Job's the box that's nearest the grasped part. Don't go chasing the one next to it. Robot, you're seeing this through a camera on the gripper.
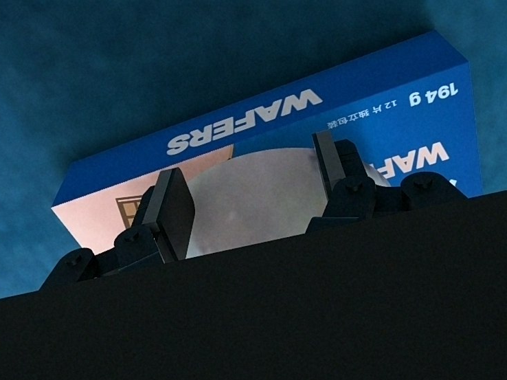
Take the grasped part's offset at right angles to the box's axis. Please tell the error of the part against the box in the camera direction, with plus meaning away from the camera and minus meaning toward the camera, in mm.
-5.5 mm
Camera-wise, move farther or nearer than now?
Farther
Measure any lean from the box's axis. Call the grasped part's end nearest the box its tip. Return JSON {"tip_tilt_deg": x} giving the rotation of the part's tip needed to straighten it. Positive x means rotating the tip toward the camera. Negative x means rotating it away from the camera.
{"tip_tilt_deg": -15.6}
